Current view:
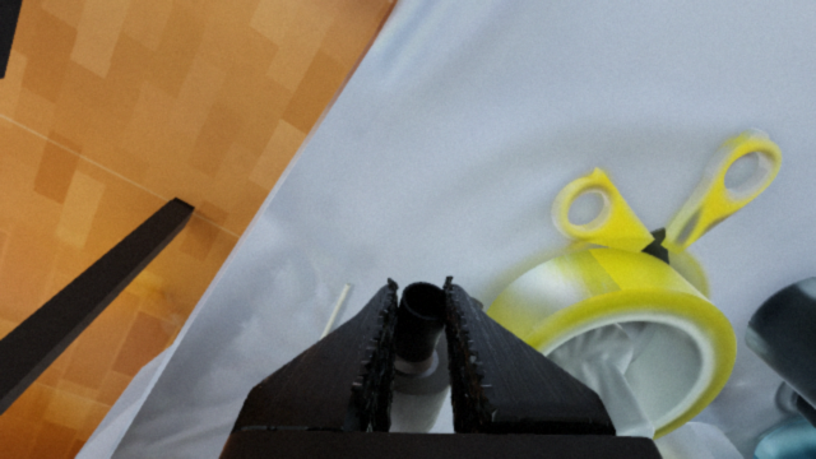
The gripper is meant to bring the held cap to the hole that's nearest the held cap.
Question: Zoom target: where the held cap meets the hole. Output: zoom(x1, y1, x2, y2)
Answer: zoom(340, 240, 480, 380)
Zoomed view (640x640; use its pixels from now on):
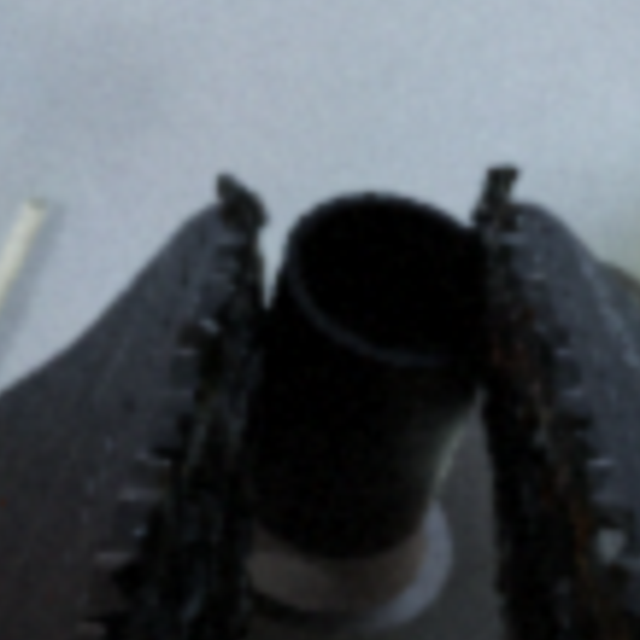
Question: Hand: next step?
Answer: Swing the held cap's tail end 8° away from the camera, pivoting on its leading end. Shift the held cap 1.7 mm toward the camera. Then push it straight in.
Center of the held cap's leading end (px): (327, 476)
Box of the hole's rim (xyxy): [199, 433, 428, 613]
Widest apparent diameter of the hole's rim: 236 px
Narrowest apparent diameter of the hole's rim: 169 px
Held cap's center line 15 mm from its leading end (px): (367, 360)
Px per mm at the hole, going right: 11.8
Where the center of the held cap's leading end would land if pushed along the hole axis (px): (318, 504)
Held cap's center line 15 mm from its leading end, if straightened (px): (370, 343)
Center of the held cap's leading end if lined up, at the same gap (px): (323, 489)
